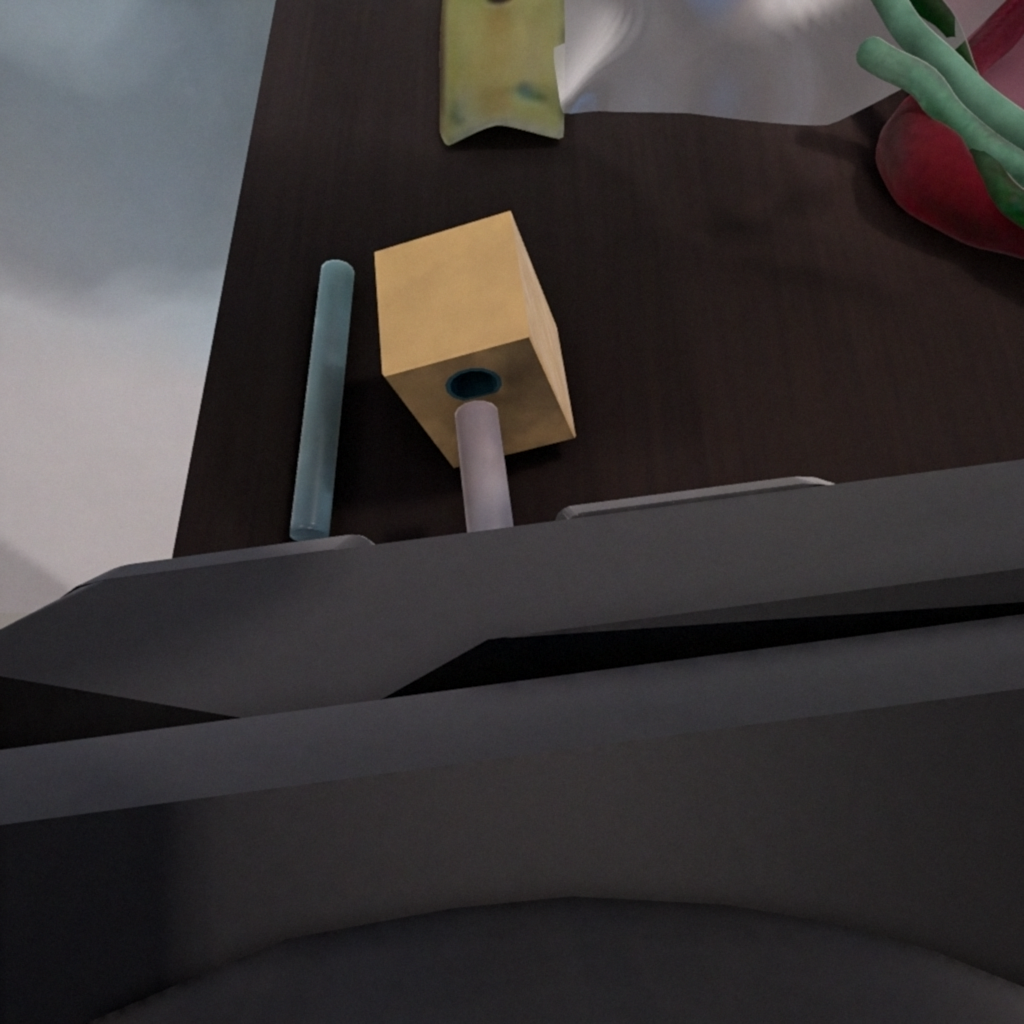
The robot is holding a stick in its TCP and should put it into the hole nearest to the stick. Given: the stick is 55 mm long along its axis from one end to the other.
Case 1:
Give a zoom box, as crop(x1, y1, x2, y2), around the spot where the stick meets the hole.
crop(310, 240, 610, 540)
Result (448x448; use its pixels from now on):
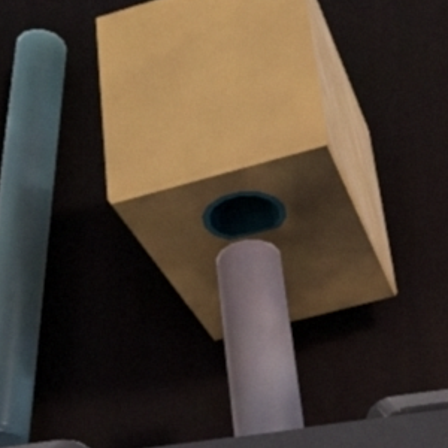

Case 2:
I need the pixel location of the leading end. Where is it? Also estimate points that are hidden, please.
(248, 259)

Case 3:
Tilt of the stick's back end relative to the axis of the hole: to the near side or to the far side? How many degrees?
3° to the near side

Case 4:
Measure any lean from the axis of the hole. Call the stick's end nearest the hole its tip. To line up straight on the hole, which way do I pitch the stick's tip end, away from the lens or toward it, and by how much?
Toward the lens, 3°

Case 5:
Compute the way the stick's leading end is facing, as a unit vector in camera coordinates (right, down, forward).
[-0.12, -0.87, 0.48]

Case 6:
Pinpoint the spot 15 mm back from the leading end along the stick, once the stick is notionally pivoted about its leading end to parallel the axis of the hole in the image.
(261, 371)

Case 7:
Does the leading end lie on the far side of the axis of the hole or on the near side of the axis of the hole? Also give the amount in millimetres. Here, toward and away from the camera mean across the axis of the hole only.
1.6 mm to the near side

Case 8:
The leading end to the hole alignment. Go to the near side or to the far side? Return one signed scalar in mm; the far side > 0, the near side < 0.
1.6

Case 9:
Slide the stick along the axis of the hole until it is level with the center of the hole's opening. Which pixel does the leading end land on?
(242, 209)

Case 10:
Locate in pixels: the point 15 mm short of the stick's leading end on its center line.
(261, 367)

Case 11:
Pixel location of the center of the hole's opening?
(244, 216)

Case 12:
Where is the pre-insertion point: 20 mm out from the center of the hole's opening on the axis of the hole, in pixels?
(261, 361)

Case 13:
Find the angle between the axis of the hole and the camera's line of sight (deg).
56

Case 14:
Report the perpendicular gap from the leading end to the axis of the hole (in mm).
1.6
